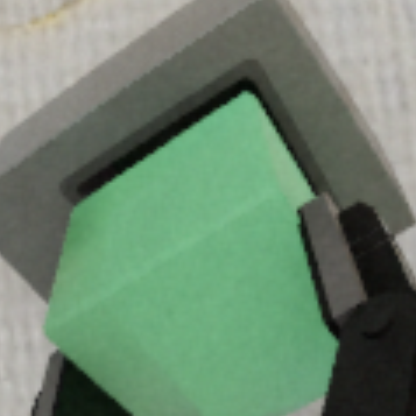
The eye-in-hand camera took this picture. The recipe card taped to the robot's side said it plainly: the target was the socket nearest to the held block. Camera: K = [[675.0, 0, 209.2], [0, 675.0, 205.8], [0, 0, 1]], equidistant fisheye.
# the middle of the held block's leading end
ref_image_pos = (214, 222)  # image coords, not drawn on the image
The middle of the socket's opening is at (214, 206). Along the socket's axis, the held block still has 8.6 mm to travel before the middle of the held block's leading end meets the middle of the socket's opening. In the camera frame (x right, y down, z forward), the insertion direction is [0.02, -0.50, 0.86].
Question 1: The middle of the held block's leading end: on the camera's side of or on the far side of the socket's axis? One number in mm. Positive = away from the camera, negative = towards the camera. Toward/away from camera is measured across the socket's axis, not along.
-0.2
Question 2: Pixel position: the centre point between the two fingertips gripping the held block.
(207, 315)
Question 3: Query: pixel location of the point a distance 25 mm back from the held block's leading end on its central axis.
(218, 278)
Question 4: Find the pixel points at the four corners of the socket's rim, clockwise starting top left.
(73, 188), (246, 75), (350, 225), (186, 314)
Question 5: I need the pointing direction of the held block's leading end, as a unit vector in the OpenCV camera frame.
[-0.03, -0.50, 0.87]
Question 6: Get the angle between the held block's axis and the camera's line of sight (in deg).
31
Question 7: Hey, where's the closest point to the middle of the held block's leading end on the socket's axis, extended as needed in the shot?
(213, 223)
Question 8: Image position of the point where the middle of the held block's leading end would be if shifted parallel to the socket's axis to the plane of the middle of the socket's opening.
(215, 206)
